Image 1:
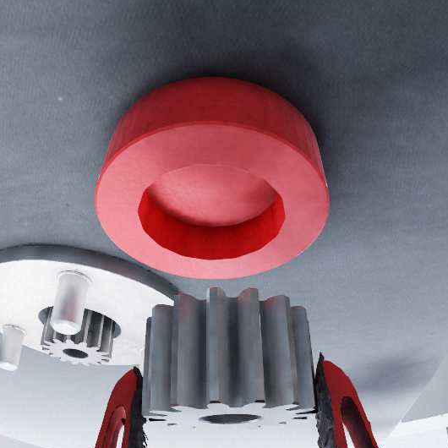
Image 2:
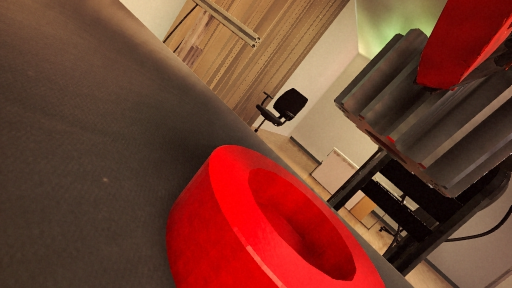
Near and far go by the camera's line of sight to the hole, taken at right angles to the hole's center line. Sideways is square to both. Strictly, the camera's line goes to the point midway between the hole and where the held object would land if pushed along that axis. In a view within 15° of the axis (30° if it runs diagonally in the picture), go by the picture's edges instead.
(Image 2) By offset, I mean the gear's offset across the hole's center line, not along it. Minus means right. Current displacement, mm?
-3.3 mm

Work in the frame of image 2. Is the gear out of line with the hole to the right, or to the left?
right

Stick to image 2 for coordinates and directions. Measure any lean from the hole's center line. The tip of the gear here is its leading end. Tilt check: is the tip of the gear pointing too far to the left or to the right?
left

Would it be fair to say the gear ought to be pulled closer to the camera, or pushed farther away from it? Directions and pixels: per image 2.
pulled

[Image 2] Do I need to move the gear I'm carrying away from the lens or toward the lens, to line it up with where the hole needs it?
I need to move it toward the lens.

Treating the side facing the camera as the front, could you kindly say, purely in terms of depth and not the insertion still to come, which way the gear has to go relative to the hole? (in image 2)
Toward the front
